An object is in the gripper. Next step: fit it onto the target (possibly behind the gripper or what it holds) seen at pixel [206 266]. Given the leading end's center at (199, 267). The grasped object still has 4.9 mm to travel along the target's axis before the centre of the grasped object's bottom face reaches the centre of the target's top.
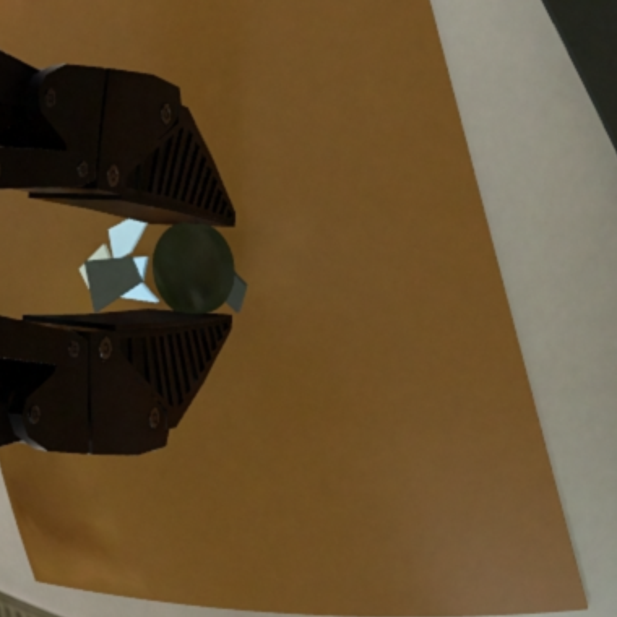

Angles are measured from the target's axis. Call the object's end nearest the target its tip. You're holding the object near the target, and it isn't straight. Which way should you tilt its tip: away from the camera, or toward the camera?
away

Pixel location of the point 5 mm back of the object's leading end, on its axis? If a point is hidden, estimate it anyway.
(188, 269)

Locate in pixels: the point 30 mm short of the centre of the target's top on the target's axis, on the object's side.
(152, 277)

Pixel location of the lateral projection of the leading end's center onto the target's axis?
(198, 268)

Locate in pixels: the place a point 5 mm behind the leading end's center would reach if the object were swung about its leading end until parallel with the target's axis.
(191, 269)

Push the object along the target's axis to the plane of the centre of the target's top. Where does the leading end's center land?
(207, 266)

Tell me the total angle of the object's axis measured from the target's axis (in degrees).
10
